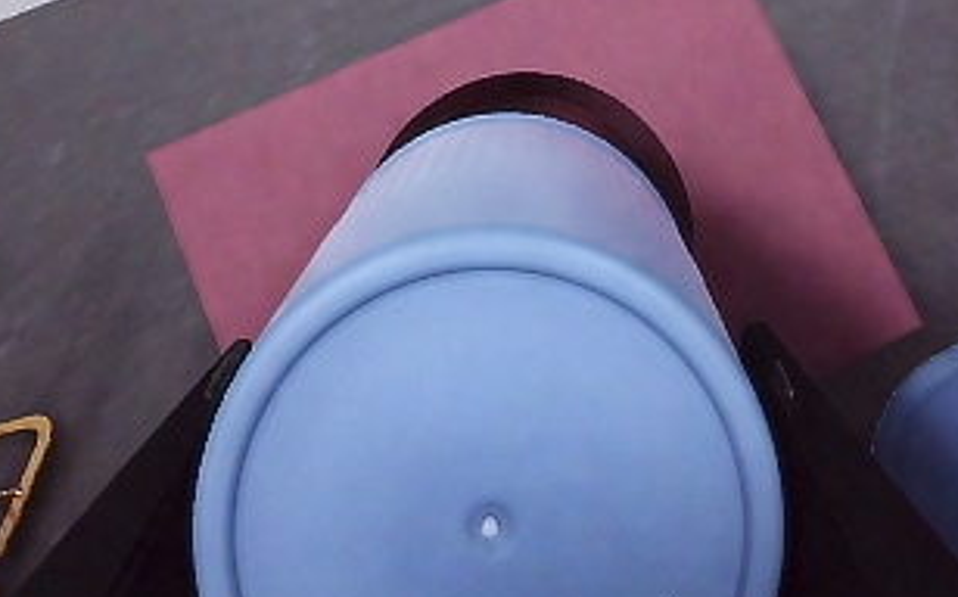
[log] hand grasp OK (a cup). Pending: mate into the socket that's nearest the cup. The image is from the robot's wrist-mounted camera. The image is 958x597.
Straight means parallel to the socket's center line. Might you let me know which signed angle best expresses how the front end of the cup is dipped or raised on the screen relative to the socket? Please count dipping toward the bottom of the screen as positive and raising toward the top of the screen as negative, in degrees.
-6°

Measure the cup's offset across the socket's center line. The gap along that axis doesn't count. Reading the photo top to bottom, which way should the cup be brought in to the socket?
Toward the top

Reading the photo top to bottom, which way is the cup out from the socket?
Toward the bottom

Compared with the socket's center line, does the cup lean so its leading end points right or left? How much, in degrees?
1° right
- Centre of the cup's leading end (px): (508, 294)
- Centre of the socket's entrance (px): (527, 236)
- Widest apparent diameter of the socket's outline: 340 px
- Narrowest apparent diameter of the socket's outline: 332 px
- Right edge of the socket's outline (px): (693, 236)
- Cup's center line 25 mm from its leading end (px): (506, 320)
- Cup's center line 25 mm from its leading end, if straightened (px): (507, 306)
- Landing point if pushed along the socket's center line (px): (508, 287)
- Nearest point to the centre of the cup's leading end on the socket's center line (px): (529, 238)
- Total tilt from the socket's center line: 6°
